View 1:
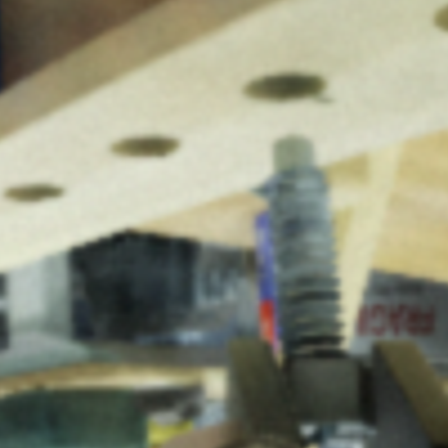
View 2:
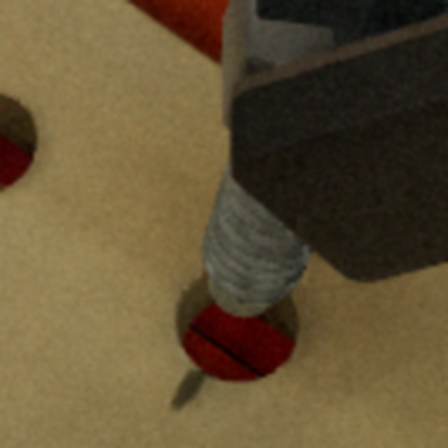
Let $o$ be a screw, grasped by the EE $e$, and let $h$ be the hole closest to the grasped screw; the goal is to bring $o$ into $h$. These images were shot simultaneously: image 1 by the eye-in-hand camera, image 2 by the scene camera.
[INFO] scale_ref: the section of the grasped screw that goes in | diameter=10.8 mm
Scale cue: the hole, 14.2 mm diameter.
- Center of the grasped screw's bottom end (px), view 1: (292, 143)
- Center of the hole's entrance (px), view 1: (285, 88)
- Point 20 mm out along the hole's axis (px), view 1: (295, 198)
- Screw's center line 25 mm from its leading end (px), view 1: (306, 279)
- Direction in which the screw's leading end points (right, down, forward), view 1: [-0.03, -0.98, 0.20]
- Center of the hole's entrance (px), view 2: (237, 322)
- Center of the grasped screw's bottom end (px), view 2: (240, 287)
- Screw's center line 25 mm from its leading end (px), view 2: (284, 177)
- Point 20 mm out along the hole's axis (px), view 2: (235, 248)
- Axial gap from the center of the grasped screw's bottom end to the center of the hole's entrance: 1.03 cm
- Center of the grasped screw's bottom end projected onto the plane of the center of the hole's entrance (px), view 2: (241, 323)
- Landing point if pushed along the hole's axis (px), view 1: (287, 87)

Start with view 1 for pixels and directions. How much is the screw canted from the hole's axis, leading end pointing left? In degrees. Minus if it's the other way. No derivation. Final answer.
+1.2

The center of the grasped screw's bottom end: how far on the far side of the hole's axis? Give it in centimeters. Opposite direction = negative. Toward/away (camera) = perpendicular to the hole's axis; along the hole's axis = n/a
-0.04

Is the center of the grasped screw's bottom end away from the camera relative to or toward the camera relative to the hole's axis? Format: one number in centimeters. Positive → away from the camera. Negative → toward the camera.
-0.04

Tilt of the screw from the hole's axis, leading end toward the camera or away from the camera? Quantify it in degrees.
9.6 deg away

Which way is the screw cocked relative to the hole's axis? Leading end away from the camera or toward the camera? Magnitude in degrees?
9.6 deg away
